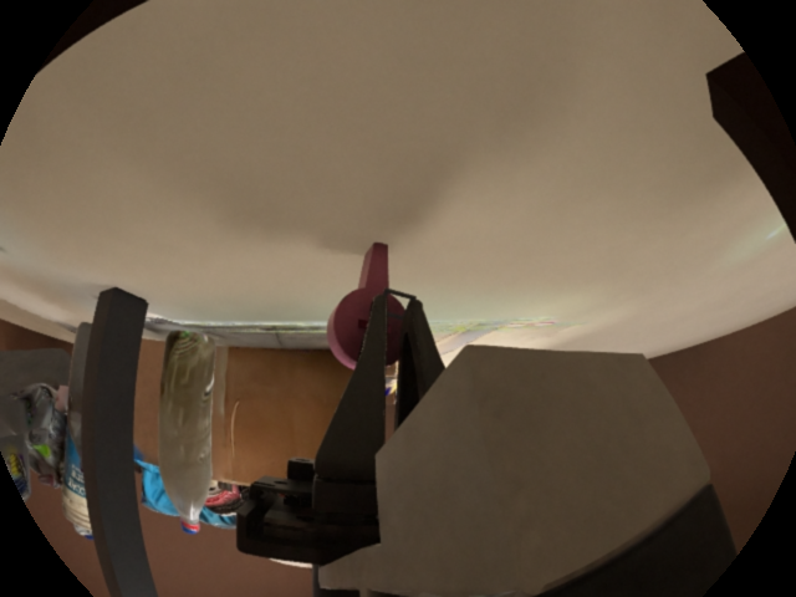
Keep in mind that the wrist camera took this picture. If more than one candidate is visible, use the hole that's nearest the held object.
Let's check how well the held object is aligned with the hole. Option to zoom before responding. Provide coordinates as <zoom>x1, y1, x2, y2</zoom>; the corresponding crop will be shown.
<zoom>320, 250, 450, 380</zoom>
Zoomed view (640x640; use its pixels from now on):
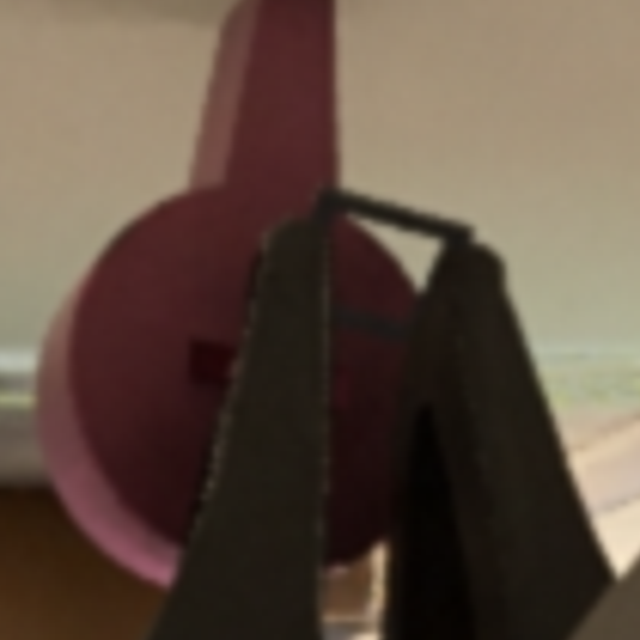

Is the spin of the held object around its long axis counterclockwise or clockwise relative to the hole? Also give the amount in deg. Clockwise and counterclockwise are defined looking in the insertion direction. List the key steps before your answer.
Across its leading end, its midline runs from (281, 305) to (419, 343)
Matched to the hole, that would run from (280, 317) to (420, 331)
So it's rolled about 12° clockwise
Final answer: clockwise, 12°

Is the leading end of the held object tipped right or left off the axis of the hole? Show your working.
Leading end at (350, 324)
10 mm back along its center line: (374, 267)
If it were straight, that would be at (395, 294)
The difference has a component of 19.6 px left
At about 9.97 px/mm, that's 19.6 / 9.97 = 2.0 mm
Its rear end leans asin(2.0 / 10) = 12° that way, so its leading end points right
Final answer: right

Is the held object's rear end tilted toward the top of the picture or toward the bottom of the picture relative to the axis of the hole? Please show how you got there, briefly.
Leading end at (350, 324)
10 mm back along its center line: (374, 267)
If it were straight, that would be at (395, 294)
The difference has a component of 26.4 px toward the top of the picture
At about 10.3 px/mm, that's 26.4 / 10.3 = 2.6 mm
Its rear end leans asin(2.6 / 10) = 15° that way, so its leading end points toward the bottom of the picture
Final answer: up

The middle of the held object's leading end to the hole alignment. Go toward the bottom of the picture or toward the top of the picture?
down

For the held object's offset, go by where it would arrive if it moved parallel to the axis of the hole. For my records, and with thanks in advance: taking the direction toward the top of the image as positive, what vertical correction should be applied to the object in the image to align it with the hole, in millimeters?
-2.7 mm

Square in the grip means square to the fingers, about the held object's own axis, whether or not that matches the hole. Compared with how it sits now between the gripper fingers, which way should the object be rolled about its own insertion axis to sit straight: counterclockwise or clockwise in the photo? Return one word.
counterclockwise

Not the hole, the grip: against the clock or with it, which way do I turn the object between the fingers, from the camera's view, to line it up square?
against

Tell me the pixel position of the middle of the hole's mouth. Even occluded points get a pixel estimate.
(270, 374)

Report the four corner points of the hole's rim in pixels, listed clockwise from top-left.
(191, 337), (349, 367), (346, 409), (187, 380)

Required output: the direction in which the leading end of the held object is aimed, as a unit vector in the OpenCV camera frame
[-0.23, 0.57, 0.79]

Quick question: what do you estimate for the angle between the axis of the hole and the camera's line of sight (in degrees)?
26°

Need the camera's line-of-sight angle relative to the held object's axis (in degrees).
35°

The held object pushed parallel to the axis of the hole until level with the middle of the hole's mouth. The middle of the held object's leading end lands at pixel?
(307, 353)
